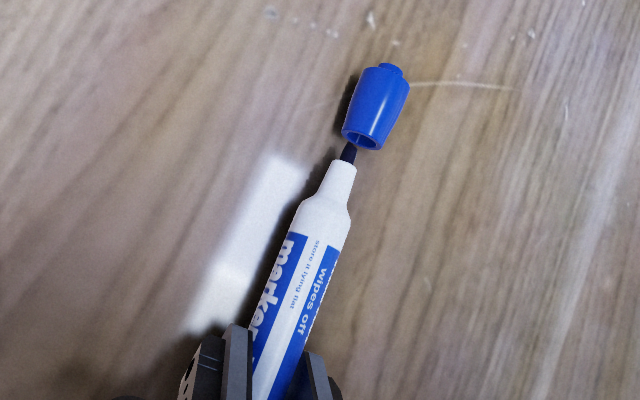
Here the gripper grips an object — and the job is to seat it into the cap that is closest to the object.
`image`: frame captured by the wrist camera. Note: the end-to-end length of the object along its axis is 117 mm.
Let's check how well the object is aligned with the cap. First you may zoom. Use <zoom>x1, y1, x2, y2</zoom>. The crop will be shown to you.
<zoom>290, 100, 440, 250</zoom>
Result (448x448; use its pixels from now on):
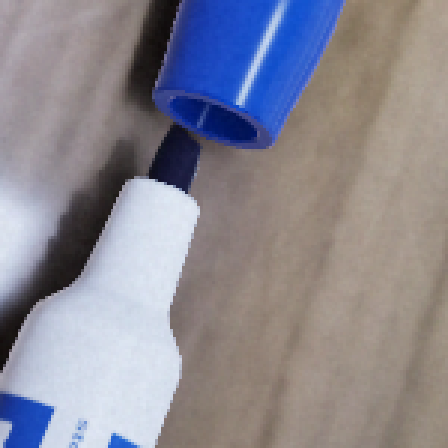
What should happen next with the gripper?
Move the object 2.8 mm right and 3.7 mm farther from the camera. Then guide it straight in.
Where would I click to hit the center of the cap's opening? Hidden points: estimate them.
(212, 120)
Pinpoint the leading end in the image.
(184, 124)
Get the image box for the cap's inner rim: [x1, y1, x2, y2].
[170, 98, 255, 142]
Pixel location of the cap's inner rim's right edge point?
(255, 138)
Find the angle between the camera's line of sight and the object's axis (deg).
71°
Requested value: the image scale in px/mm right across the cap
8.7
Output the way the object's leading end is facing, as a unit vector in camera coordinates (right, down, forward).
[0.37, -0.91, 0.20]
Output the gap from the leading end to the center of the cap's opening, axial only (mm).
2.9 mm
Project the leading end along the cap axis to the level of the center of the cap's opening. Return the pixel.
(193, 101)
